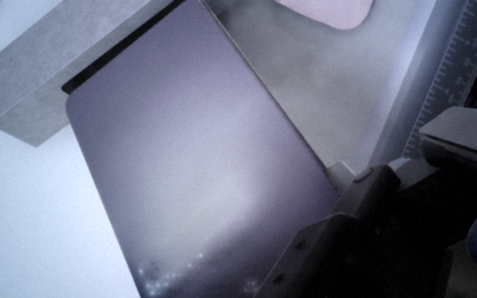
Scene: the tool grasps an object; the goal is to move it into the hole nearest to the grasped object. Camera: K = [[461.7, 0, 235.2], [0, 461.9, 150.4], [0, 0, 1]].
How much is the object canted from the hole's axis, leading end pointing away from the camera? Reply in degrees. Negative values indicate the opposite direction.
-4.4
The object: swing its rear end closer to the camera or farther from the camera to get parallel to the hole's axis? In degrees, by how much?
Closer, 4.4°
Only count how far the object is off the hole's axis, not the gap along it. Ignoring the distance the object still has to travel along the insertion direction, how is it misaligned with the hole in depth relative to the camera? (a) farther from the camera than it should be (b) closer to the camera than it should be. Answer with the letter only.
b
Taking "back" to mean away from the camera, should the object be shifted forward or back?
back
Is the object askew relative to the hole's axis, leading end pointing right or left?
Left
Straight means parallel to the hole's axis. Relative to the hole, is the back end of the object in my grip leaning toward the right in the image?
Yes
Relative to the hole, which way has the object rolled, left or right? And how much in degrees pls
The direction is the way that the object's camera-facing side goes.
Right, 1.8°
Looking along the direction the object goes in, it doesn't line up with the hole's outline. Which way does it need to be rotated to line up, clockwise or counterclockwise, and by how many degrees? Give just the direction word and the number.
counterclockwise 1.8
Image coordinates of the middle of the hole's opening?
(132, 48)
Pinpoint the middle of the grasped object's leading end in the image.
(133, 53)
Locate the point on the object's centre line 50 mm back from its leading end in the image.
(177, 133)
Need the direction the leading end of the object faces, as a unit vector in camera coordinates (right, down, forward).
[-0.46, -0.74, 0.49]
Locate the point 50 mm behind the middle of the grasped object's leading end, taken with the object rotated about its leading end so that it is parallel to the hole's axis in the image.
(159, 133)
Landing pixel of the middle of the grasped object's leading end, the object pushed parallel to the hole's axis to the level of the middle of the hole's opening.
(129, 41)
